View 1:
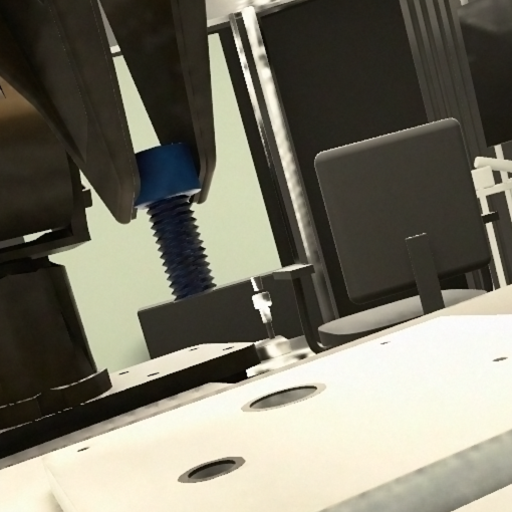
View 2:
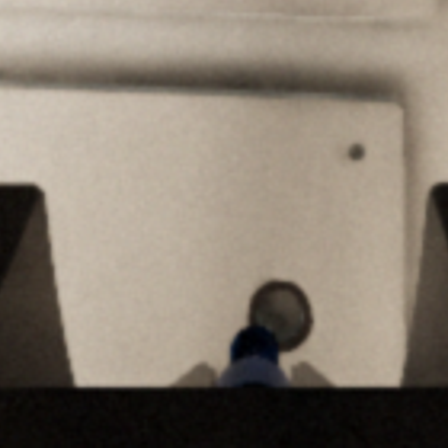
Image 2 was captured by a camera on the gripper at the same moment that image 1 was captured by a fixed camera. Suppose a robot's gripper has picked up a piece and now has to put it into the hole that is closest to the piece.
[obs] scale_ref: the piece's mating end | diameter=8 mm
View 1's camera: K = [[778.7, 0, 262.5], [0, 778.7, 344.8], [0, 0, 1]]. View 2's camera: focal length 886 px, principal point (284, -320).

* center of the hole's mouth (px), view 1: (211, 469)
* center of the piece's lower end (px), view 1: (195, 295)
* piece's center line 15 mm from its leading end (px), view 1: (170, 212)
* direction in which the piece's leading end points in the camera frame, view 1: [0.28, 0.95, 0.11]
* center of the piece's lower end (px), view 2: (254, 351)
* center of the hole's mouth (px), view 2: (280, 316)
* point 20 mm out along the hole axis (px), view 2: (280, 362)
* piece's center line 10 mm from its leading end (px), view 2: (253, 381)
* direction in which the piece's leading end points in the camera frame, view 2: [-0.02, 0.27, 0.96]
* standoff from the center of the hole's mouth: 31.6 mm
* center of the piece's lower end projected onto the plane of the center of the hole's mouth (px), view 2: (258, 282)
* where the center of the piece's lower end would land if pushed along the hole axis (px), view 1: (244, 465)

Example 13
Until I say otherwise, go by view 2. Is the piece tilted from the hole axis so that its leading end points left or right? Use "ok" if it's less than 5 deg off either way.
ok

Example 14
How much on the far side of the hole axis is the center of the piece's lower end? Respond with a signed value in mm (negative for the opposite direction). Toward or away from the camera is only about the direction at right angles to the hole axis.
-5.8

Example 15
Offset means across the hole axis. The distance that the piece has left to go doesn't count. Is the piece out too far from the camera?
No
